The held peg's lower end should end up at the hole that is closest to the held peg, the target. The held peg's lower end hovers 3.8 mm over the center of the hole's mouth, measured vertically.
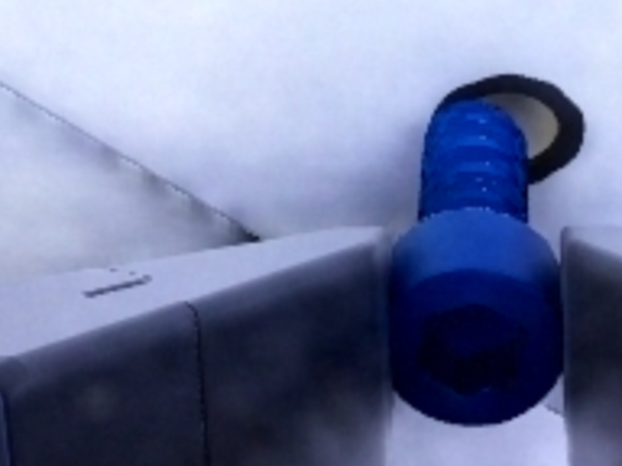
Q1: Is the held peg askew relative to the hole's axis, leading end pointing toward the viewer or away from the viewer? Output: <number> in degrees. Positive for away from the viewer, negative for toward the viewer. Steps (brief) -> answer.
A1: Leading end at [475, 144]
20 mm back along its center line: [476, 275]
If it were straight, that would be at [477, 337]
The difference has a component of 52.7 px toward the viewer
At about 9.39 px/mm, that's 52.7 / 9.39 = 5.6 mm
Its back end leans asin(5.6 / 20) = 16° that way, so its leading end points away from the viewer
Final answer: +16
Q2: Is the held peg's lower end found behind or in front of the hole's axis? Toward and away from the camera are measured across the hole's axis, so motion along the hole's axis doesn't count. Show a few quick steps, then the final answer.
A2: Leading end at [475, 144], hole at [505, 132]
Gap along the axis ≈ 3.8 mm
Pushed straight in, it lands at [474, 112]
Its miss has a component of 20.8 px toward the viewer
Scale that way ≈ 8.9 px/mm
Offset = 20.8 / 8.9 = 2.3 mm
Final answer: in front
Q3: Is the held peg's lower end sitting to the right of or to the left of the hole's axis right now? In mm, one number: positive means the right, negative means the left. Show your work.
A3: Leading end at [475, 144], hole at [505, 132]
Gap along the axis ≈ 3.8 mm
Pushed straight in, it lands at [474, 112]
Its miss has a component of 30.4 px to the left
Scale that way ≈ 12.2 px/mm
Offset = 30.4 / 12.2 = 2.5 mm
Final answer: -2.5
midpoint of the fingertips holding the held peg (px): [493, 279]
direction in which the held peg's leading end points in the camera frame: [0.04, -0.40, 0.92]
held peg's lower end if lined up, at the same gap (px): [506, 165]
